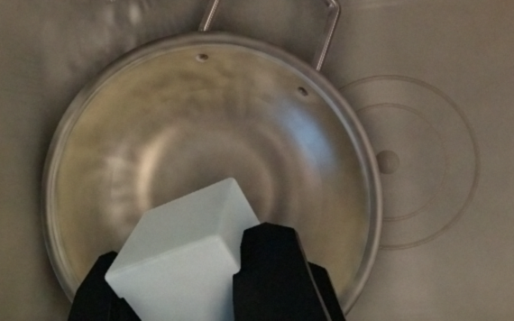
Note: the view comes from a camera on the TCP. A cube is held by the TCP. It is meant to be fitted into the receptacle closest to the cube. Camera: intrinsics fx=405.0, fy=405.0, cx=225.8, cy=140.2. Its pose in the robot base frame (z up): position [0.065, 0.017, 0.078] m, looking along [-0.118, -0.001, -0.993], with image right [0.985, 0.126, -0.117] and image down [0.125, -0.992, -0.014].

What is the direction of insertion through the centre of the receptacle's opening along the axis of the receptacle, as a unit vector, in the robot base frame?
[0.00, 0.00, -1.00]

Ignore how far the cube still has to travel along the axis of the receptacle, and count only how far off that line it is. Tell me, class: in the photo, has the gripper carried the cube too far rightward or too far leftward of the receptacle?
It has carried it too far rightward.

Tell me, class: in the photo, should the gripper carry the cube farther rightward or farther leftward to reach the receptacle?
It should carry it farther leftward.

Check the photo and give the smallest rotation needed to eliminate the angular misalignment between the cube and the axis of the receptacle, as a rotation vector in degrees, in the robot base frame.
[-23, -1, 0]

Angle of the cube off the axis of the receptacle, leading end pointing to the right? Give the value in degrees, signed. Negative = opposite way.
+1

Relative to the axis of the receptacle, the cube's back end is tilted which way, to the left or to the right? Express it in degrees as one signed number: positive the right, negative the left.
-1

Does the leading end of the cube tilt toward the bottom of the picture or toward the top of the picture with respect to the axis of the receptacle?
up

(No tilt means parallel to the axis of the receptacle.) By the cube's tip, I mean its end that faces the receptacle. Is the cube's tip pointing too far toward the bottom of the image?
No

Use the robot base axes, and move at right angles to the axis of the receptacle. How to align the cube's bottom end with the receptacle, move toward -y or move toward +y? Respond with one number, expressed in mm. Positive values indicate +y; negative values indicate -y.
+3.3

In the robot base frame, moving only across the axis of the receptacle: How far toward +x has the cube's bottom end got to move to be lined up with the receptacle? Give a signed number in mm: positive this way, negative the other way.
-6.0

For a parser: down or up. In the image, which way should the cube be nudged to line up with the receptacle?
up

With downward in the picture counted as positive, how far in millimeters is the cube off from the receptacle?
+4.1 mm

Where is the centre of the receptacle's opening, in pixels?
(201, 204)

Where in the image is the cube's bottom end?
(211, 231)

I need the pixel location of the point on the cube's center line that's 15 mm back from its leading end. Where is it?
(199, 274)

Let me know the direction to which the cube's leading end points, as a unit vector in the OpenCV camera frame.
[0.13, -0.38, 0.92]

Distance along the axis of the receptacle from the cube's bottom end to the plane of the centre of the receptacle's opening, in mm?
Unclear from nearly end-on: about 11 to 23 mm. A look from the side would help.

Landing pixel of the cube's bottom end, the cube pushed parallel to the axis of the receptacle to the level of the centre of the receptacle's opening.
(220, 218)
